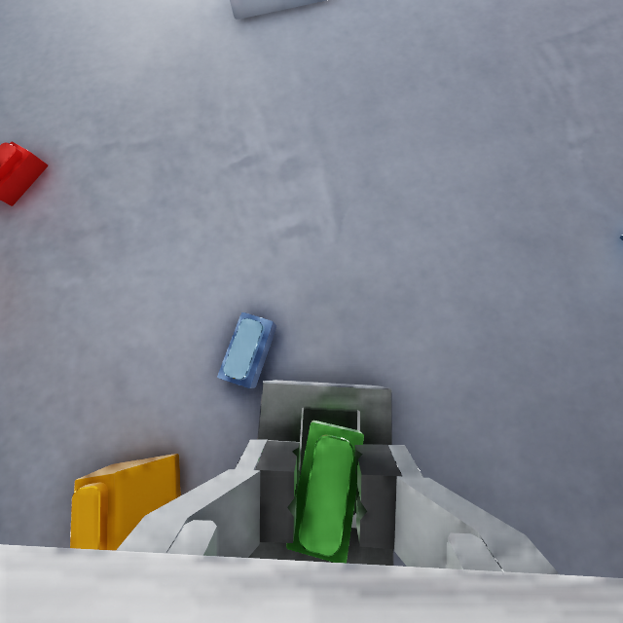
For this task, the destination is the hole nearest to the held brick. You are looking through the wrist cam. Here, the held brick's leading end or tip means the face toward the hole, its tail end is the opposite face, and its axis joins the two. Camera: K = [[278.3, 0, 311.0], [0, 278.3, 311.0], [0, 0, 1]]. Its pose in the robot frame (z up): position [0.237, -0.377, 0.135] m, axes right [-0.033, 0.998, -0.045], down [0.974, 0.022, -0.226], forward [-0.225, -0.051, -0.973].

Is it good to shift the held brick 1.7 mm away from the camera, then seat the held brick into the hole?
No. That move goes the wrong way. Swing the held brick's tail end 6° away from the camera, pivoting on its leading end. Twist it 9° counterclockwise, as seen from its tail end. Shift the held brick 1.7 mm towards the camera. Then slide it straight in.
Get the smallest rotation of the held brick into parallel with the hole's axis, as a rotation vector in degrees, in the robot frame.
[0, 6, 0]
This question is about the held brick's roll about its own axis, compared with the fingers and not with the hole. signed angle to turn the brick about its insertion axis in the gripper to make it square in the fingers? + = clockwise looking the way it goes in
-10°
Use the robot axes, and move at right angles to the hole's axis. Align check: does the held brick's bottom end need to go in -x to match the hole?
Yes
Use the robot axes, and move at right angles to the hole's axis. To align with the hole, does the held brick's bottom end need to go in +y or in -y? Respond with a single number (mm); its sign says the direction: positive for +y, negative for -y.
0.8
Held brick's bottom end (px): (326, 479)
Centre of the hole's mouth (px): (329, 464)
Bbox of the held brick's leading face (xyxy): [289, 419, 360, 547]
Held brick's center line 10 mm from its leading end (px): (327, 488)
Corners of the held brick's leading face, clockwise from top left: (311, 419), (360, 430), (343, 547), (289, 532)
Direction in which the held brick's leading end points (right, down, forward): [0.04, 0.33, 0.94]
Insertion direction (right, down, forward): [0.04, 0.23, 0.97]
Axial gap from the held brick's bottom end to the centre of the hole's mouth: 8.8 mm
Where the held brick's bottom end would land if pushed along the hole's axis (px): (326, 470)
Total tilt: 6°
